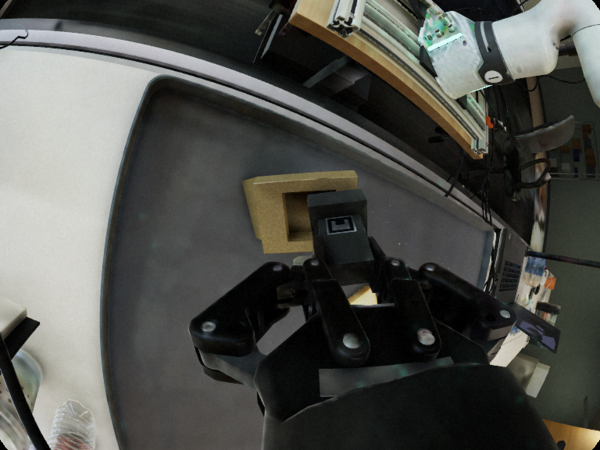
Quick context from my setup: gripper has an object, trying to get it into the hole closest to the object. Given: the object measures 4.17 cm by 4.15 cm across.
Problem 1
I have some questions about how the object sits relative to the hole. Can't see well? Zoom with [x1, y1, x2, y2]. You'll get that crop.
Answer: [230, 130, 440, 340]
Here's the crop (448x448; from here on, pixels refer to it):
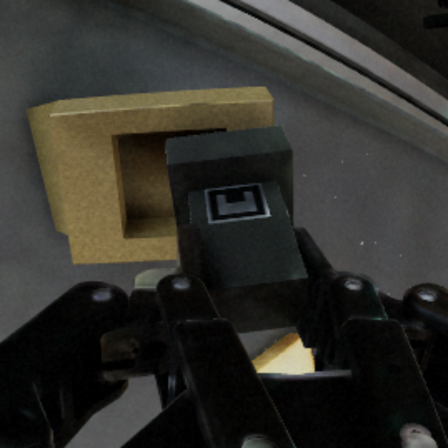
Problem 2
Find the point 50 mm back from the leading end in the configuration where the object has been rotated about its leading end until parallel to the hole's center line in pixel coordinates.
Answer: [244, 249]
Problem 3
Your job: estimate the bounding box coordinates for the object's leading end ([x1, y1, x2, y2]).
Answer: [165, 124, 284, 231]
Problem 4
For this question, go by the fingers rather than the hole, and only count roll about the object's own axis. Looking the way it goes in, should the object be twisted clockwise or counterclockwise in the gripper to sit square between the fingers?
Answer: It should be twisted clockwise in the gripper.
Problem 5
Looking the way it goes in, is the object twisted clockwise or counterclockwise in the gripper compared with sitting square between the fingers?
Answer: It's twisted counterclockwise in the gripper.
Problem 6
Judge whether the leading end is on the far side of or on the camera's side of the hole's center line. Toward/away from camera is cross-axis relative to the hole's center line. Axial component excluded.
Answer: Camera's side
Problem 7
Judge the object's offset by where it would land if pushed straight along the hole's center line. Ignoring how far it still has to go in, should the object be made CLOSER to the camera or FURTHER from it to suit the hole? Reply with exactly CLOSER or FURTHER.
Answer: FURTHER
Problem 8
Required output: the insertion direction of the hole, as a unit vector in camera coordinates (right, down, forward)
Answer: [0.04, -0.43, 0.90]
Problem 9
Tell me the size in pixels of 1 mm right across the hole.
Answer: 2.6
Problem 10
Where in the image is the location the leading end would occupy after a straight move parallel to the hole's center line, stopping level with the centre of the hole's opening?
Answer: [227, 173]
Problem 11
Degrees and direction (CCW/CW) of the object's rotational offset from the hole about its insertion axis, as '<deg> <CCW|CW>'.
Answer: 4 CCW
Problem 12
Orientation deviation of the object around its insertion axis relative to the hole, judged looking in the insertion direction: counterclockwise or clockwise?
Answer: counterclockwise
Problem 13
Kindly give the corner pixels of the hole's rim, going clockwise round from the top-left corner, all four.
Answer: [110, 134], [230, 127], [233, 233], [123, 239]
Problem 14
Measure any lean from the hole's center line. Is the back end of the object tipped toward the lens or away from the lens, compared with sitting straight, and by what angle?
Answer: Away from the lens, 8°
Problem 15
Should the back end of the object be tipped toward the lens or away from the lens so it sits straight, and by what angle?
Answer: Toward the lens, 8°
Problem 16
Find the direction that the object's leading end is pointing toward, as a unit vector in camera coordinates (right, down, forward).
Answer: [0.02, -0.56, 0.83]
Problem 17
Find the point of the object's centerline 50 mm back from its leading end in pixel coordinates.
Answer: [246, 269]
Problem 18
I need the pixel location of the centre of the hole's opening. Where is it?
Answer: [174, 186]
